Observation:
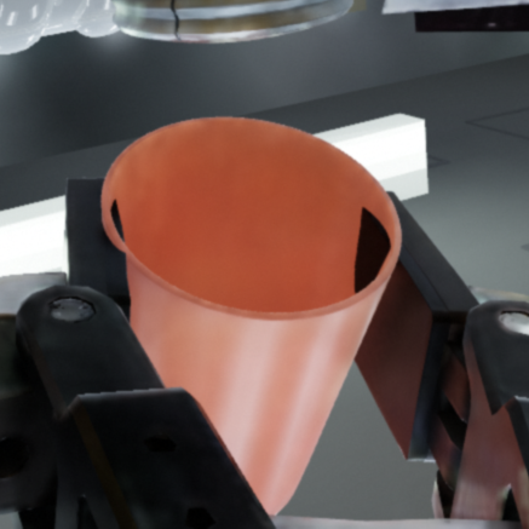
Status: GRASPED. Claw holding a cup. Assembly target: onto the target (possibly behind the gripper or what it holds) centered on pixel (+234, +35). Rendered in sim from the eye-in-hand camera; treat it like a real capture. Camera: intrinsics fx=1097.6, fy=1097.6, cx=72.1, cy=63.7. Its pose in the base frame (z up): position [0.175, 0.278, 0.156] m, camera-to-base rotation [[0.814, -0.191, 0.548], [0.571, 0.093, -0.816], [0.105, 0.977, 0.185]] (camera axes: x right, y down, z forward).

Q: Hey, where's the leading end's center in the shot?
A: (250, 203)
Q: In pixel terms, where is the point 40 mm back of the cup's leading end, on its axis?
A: (215, 400)
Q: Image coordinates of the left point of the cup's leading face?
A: (99, 189)
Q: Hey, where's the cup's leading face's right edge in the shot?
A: (403, 217)
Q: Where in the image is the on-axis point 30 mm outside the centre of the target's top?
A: (251, 254)
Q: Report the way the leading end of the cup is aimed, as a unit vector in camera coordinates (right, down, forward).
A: [0.05, -0.83, -0.55]
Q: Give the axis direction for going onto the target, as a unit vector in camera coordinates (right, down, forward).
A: [-0.10, -0.98, -0.19]
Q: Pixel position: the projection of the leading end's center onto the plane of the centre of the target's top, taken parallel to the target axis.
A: (237, 33)
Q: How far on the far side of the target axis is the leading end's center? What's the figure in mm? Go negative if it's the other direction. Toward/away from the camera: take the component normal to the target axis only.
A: 1.8
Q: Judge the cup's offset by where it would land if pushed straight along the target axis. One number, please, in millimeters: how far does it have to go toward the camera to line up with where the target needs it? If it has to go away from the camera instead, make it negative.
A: +1.8 mm
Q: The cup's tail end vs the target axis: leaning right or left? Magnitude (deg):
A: Left, 11.1°
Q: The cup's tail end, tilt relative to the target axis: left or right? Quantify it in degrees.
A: Left, 11.1°
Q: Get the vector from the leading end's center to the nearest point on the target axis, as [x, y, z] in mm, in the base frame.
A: [-1.5, 1.1, 0.0]
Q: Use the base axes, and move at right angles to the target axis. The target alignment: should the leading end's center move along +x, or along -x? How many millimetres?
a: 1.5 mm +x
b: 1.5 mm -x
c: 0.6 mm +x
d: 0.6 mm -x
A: b
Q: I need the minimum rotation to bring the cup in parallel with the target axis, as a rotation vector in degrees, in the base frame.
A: [-23, -6, 0]
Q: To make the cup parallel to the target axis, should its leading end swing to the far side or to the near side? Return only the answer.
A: Far side
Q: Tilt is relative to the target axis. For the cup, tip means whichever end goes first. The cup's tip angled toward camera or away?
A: toward
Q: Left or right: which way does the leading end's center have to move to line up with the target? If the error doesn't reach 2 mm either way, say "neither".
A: neither
